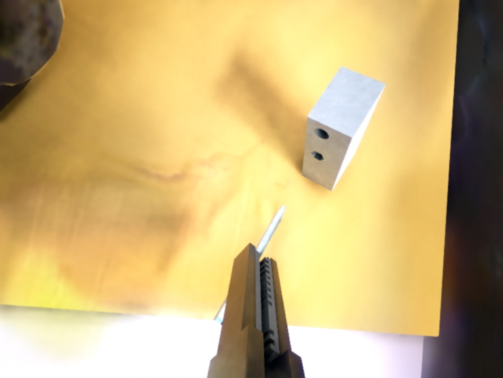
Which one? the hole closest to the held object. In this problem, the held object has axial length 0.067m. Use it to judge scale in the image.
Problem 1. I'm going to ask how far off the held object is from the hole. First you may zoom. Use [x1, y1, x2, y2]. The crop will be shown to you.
[220, 120, 360, 260]
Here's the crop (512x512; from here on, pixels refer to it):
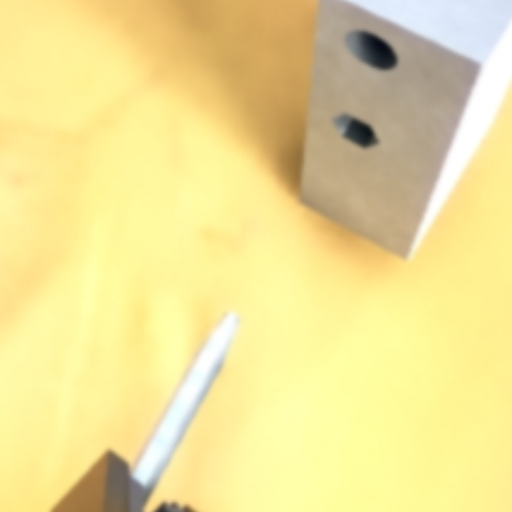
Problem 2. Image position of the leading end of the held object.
(232, 316)
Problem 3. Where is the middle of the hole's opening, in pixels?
(355, 131)
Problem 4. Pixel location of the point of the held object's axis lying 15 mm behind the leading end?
(186, 398)
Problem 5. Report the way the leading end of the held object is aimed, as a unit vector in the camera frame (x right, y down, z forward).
[0.49, -0.77, 0.41]
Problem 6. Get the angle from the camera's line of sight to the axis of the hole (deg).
64.8°
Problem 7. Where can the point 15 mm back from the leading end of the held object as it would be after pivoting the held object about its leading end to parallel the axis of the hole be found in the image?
(179, 399)
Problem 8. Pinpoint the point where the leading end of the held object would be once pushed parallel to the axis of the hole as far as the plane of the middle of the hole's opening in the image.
(341, 146)
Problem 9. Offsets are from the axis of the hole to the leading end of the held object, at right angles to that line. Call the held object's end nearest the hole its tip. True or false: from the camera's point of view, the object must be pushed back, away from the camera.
False
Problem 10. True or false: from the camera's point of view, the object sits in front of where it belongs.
False
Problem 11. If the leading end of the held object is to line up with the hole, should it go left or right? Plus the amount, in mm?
Right, 0.5 mm
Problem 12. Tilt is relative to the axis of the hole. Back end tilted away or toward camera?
toward
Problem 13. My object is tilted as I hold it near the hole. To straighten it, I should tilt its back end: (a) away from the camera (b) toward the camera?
a
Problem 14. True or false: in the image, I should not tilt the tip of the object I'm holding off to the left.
True
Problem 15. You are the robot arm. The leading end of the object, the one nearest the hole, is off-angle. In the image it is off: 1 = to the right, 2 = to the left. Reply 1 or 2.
2
